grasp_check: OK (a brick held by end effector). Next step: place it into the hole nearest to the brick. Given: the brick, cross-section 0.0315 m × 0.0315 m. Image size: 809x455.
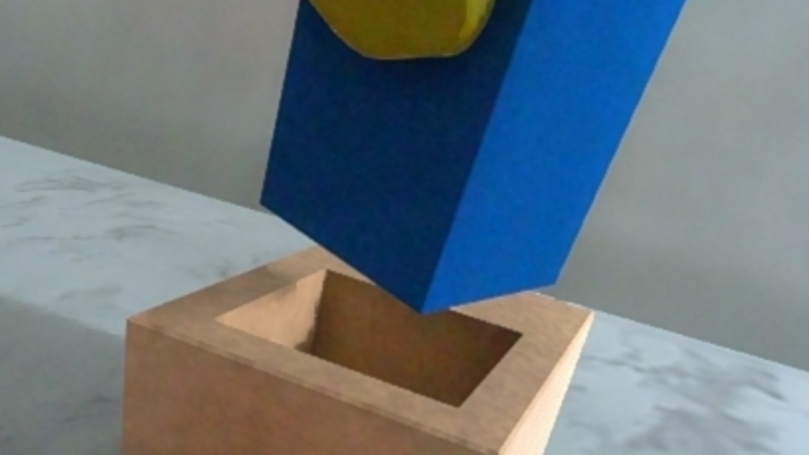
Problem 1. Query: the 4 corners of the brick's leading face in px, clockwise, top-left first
(257, 203), (404, 194), (555, 285), (419, 315)

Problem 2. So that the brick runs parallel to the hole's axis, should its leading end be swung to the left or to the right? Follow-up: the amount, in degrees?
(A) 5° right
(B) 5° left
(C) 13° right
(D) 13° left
A

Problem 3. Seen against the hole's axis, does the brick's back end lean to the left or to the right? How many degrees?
Right, 5°

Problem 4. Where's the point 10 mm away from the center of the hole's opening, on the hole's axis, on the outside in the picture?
(395, 261)

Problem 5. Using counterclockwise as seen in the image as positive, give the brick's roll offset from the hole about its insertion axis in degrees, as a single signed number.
-20

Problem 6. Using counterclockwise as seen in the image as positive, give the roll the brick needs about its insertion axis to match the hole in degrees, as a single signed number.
20

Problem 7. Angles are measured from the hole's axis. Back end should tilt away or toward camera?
away

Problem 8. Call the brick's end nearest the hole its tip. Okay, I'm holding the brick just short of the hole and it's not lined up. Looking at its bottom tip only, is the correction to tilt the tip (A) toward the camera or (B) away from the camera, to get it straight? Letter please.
A

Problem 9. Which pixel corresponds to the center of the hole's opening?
(381, 327)

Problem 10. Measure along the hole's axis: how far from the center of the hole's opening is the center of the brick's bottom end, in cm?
1.25 cm

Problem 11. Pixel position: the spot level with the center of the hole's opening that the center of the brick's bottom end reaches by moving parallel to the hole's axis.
(391, 328)

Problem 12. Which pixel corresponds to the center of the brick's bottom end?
(411, 245)

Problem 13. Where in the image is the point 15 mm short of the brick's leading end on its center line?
(446, 137)

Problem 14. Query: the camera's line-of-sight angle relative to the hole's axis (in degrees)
70°
